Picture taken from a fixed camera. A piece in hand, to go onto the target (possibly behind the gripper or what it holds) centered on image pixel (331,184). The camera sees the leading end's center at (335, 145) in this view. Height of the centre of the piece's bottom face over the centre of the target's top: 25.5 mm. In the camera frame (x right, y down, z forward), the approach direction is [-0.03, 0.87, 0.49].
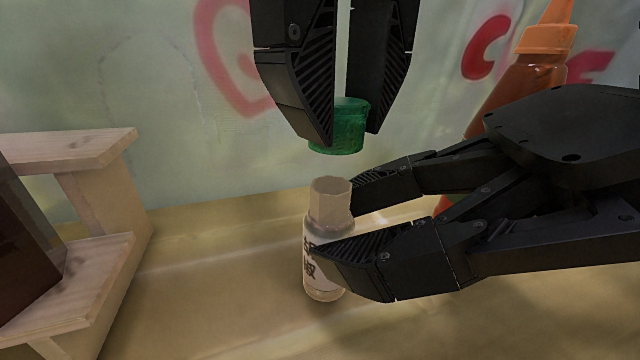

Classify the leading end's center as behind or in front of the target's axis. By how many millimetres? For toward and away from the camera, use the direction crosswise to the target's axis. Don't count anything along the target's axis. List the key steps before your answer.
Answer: Leading end at (335, 145), target at (331, 184)
Gap along the axis ≈ 25.5 mm
Pushed straight on, it lands at (332, 182)
Its miss has a component of 3.0 px away from the viewer
Scale that way ≈ 0.76 px/mm
Offset = 3.0 / 0.76 = 3.9 mm
So: 3.9 mm behind
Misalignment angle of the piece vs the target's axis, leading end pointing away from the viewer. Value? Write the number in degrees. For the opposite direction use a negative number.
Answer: -1
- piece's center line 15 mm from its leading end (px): (336, 120)
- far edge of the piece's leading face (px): (335, 137)
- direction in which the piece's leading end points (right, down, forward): [-0.02, 0.88, 0.47]
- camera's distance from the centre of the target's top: 14.6 cm
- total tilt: 1 degree
